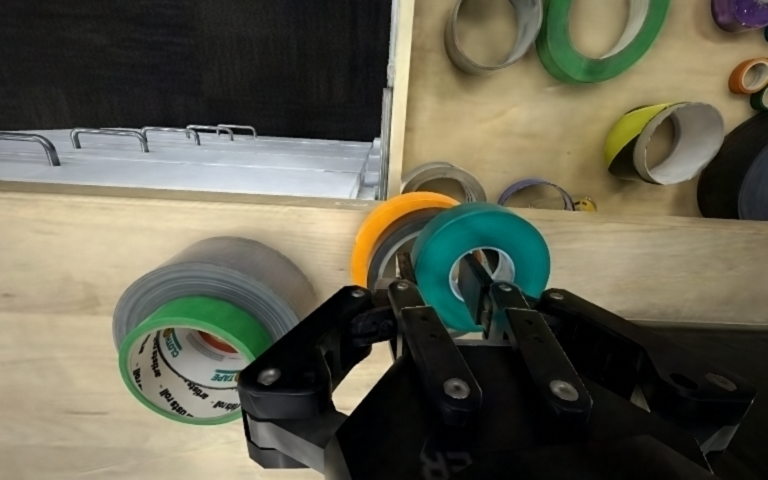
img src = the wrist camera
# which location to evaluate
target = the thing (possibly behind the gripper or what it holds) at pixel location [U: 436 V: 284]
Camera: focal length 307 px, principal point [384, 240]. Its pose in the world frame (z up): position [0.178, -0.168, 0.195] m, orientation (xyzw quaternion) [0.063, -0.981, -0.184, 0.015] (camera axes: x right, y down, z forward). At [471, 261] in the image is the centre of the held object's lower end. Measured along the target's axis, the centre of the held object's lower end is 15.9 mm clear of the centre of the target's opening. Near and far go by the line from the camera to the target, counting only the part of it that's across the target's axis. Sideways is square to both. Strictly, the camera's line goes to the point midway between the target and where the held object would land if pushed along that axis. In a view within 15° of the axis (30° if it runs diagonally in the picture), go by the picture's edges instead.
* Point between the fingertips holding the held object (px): [435, 268]
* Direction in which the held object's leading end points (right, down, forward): [-0.01, -0.36, 0.93]
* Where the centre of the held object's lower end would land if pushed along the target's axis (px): [464, 250]

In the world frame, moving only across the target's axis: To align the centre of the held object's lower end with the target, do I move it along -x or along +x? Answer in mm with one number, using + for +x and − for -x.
13.2

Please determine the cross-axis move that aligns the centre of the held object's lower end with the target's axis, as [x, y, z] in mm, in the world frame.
[13.2, 26.6, 0.0]

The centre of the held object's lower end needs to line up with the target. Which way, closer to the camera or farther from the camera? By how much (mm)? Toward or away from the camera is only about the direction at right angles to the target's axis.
14.8 mm farther

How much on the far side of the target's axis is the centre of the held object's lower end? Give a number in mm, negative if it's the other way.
-14.8

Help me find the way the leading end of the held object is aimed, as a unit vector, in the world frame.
[0.01, 0.01, -1.00]

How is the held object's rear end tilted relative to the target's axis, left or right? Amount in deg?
1° right

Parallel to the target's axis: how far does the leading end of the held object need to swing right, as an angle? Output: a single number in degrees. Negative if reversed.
1

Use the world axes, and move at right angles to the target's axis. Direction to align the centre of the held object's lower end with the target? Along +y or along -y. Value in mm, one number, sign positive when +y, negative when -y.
26.6

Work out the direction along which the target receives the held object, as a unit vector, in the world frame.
[0.00, 0.00, -1.00]
